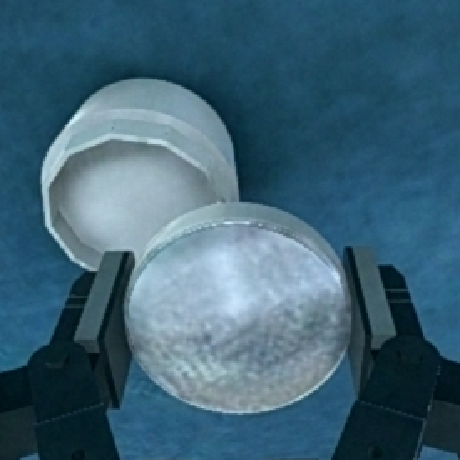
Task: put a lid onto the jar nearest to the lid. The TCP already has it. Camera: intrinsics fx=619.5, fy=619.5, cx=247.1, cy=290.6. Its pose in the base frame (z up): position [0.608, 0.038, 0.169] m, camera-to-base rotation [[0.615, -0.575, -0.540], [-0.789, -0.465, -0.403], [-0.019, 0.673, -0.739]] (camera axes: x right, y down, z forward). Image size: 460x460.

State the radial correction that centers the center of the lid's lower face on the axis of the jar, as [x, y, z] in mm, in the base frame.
[-6.6, 30.3, 0.0]

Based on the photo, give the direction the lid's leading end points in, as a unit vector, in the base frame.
[-0.17, -0.13, -0.98]

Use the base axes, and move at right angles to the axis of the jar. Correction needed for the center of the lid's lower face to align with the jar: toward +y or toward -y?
+y

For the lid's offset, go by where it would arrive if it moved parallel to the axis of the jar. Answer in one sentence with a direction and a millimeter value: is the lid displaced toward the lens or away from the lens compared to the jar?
It is displaced 8 mm away from the lens.

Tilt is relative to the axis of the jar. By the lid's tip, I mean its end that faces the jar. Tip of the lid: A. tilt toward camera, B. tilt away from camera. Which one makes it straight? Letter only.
A

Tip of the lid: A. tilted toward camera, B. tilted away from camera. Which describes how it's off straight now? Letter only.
B

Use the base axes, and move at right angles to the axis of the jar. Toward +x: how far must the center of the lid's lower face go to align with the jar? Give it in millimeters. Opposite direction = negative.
-7

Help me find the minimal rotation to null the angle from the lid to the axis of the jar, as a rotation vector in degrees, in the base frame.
[8, -10, 0]

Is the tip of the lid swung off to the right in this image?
Yes.

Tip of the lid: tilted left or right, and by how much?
Right by 2°

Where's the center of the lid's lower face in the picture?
(239, 302)

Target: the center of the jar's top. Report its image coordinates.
(136, 218)

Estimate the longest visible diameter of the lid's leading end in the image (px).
217 px

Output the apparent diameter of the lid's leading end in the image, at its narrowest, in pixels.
187 px

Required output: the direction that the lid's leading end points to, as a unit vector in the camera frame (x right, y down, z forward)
[0.02, -0.50, 0.87]

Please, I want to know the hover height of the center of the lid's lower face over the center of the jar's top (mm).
18 mm

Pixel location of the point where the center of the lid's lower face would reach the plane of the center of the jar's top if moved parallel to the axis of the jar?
(241, 258)
